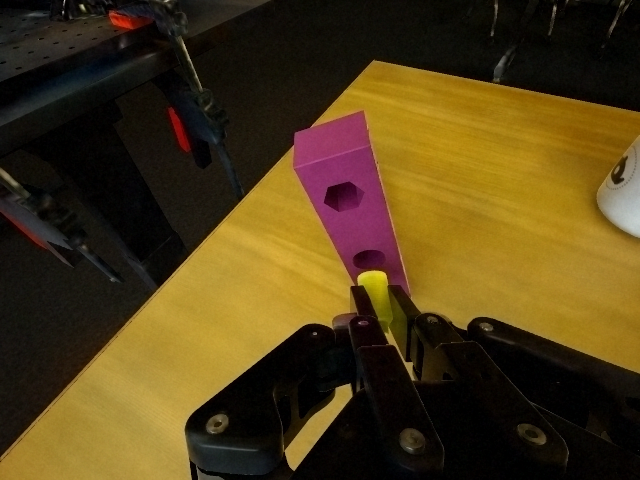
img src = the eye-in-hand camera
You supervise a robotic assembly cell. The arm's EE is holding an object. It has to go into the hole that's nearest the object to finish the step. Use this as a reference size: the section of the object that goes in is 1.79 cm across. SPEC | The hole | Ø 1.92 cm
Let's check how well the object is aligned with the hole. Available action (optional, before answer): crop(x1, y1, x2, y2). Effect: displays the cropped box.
crop(310, 200, 430, 320)
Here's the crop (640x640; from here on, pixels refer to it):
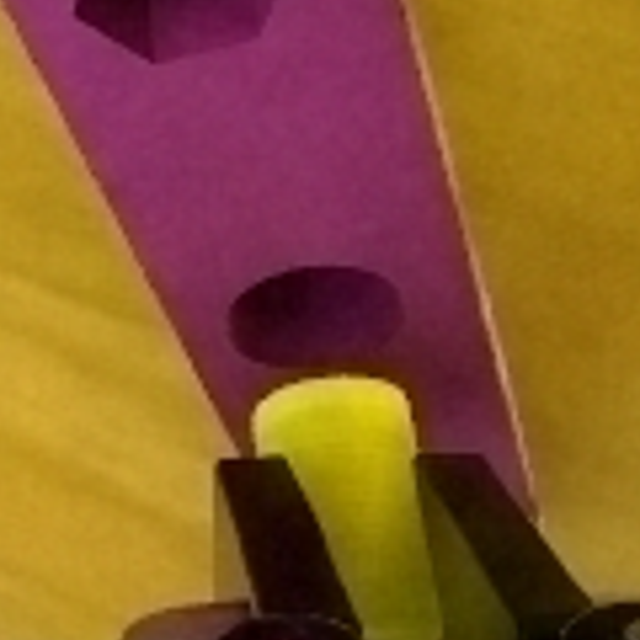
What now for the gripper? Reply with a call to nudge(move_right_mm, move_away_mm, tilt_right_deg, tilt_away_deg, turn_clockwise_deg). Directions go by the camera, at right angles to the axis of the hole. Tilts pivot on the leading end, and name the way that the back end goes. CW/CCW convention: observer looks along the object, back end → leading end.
nudge(-0.2, -1.6, 1, -6, 0)
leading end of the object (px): (329, 410)
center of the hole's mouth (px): (314, 319)
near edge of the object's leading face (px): (325, 376)
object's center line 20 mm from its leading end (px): (354, 597)
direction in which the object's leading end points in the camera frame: [-0.03, -0.84, 0.54]
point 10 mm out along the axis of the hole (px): (326, 399)
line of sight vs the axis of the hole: 56 degrees
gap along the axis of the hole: 10 mm
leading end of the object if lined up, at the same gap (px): (326, 403)
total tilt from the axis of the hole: 6 degrees
